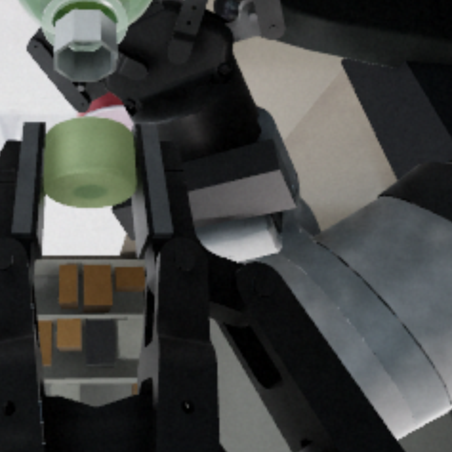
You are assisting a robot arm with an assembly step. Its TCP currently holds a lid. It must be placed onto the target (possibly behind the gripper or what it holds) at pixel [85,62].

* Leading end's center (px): [89, 141]
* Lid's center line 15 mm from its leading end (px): [89, 183]
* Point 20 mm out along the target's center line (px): [86, 108]
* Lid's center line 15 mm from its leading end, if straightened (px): [89, 183]
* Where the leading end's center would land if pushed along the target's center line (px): [87, 74]
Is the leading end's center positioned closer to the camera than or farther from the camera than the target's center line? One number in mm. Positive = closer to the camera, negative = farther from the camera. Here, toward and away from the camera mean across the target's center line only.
-6.7
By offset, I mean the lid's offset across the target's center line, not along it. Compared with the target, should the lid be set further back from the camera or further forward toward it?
Further forward
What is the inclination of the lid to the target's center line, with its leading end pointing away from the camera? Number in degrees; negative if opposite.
0
